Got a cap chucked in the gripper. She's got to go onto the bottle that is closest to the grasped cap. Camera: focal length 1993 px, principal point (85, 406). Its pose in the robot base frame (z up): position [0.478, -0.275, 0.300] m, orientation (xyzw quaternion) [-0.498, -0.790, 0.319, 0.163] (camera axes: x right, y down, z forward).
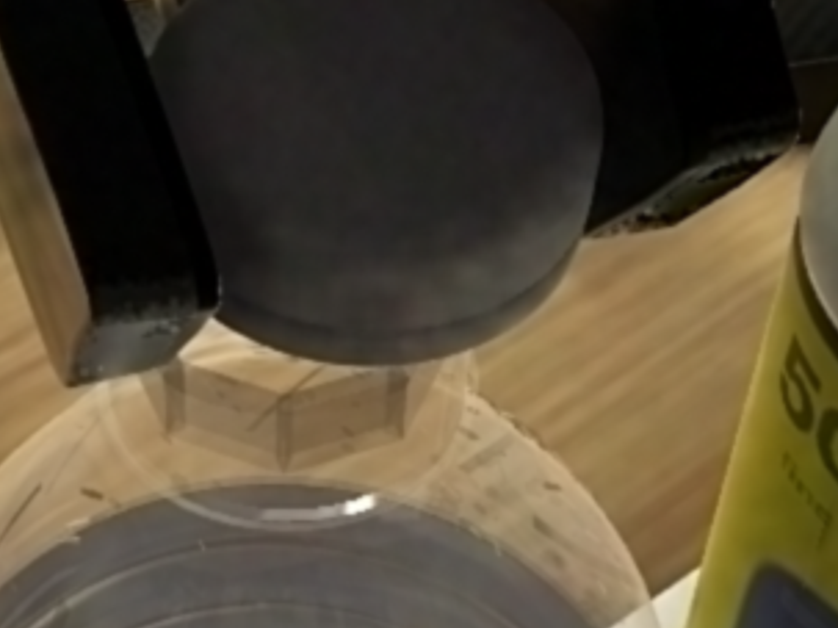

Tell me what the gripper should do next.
Swing the cap's top 3° to the left and 6° further from the camera, pivoting on its leading end. Shift the cap 4.2 mm to the left. Then push it straight on.

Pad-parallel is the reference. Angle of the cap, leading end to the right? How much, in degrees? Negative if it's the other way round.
-1

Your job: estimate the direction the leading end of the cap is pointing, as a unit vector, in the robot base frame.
[-0.08, -0.08, -0.99]

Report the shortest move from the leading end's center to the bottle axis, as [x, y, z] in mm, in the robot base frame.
[-0.3, -4.6, 0.0]

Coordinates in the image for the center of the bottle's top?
(287, 288)

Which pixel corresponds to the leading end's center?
(358, 195)

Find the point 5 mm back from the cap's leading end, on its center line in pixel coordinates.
(365, 137)

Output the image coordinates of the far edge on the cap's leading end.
(363, 39)

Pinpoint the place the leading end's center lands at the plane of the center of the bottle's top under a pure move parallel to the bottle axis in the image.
(351, 312)

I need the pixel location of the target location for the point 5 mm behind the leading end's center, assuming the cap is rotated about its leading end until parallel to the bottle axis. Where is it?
(361, 130)
